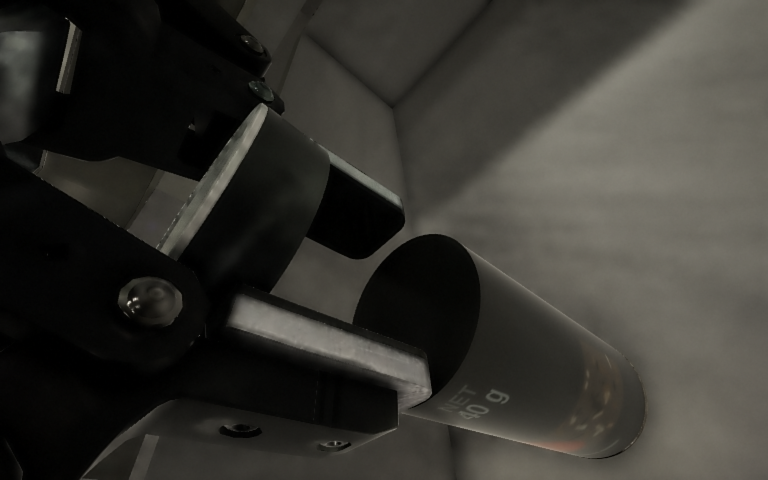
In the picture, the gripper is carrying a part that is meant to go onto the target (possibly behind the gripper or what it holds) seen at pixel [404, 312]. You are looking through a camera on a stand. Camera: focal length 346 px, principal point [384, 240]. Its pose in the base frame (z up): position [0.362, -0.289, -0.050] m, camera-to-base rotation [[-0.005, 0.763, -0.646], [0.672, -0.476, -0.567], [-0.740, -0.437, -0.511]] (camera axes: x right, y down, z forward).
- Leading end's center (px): [261, 238]
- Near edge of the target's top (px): [470, 344]
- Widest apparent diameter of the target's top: 184 px
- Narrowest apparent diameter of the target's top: 120 px
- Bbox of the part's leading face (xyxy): [199, 149, 329, 346]
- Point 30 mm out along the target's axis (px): [288, 258]
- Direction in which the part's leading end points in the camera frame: [0.71, 0.49, 0.51]
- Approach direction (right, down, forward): [0.74, 0.44, 0.51]
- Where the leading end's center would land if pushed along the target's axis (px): [396, 303]

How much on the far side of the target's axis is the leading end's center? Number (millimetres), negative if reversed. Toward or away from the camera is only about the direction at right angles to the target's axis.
4

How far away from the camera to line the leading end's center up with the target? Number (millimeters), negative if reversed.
-4

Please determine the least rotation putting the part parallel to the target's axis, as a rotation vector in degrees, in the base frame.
[2, 2, 0]

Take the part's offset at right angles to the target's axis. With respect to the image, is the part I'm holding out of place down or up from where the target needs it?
up

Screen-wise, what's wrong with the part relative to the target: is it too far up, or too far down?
It's too far up on the screen.

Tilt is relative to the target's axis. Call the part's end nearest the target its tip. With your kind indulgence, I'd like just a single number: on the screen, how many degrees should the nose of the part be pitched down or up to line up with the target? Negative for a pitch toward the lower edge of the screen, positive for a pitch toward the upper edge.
+3°

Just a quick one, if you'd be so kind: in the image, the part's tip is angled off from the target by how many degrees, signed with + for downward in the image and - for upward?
+3°

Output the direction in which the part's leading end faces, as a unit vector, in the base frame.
[0.04, -0.04, -1.00]
